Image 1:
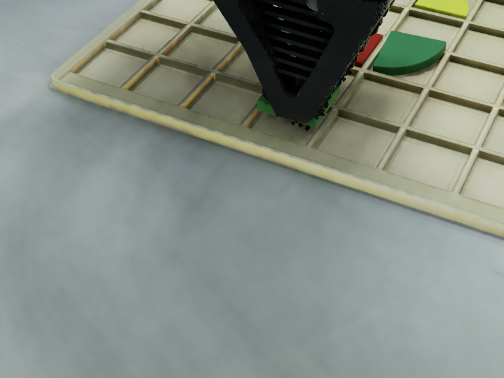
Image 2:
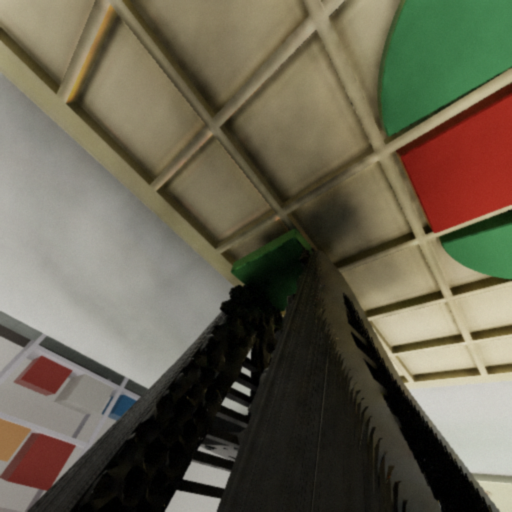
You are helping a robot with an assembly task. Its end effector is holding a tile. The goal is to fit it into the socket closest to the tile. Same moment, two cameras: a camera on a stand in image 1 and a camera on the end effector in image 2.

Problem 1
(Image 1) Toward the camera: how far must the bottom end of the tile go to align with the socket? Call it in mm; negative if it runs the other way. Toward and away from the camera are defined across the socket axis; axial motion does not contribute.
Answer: 4.1
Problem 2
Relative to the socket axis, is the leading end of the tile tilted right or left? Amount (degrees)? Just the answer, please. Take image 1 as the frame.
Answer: left, 2 degrees
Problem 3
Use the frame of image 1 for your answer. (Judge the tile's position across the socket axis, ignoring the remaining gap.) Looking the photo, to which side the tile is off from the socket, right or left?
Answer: Right
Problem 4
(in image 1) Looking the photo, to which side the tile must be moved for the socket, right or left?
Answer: Left
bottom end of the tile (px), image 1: [298, 101]
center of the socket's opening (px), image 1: [288, 117]
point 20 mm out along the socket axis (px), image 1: [288, 76]
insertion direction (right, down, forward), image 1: [0.03, 0.73, 0.68]
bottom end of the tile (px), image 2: [285, 271]
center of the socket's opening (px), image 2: [271, 263]
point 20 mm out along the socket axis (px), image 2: [262, 308]
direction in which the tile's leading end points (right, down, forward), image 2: [0.16, -0.66, 0.73]
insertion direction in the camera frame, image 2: [0.18, -0.64, 0.74]
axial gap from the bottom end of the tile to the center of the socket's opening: 4.9 mm
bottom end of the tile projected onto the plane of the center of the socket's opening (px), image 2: [286, 261]
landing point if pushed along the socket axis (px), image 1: [298, 111]
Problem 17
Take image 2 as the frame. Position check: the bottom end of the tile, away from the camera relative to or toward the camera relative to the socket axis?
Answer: toward
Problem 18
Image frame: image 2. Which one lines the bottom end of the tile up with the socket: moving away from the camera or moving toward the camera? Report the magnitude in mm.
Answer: away, 2.2 mm
